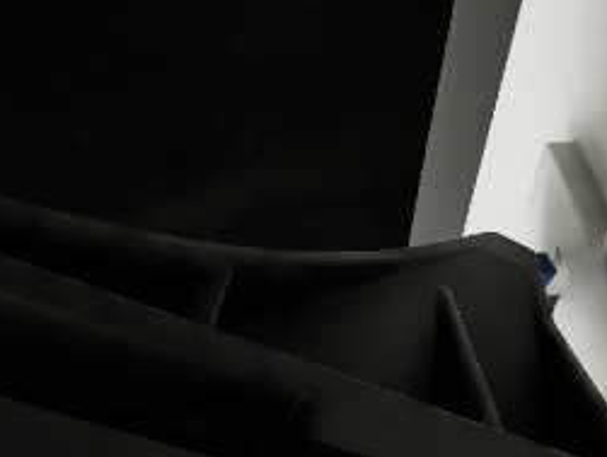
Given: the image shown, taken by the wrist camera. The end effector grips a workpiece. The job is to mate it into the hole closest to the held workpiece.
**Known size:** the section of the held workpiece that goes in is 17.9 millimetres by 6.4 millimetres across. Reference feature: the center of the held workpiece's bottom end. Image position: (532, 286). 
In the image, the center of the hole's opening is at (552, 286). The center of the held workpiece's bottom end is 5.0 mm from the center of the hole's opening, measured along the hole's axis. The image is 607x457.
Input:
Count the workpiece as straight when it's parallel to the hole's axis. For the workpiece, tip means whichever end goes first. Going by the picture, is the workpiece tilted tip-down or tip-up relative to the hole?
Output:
tip-down
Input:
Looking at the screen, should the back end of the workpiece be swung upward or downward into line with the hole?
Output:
downward
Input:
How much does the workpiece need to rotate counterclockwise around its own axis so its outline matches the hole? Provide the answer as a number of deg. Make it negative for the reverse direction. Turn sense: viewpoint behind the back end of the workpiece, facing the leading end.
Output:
-2
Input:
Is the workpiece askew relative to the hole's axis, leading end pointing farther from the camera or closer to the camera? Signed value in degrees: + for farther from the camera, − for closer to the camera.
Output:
23
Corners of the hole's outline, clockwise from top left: (557, 245), (569, 273), (547, 324), (537, 297)
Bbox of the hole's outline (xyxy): [537, 245, 569, 324]
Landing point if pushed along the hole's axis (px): (551, 284)
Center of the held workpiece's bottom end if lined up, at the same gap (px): (533, 288)
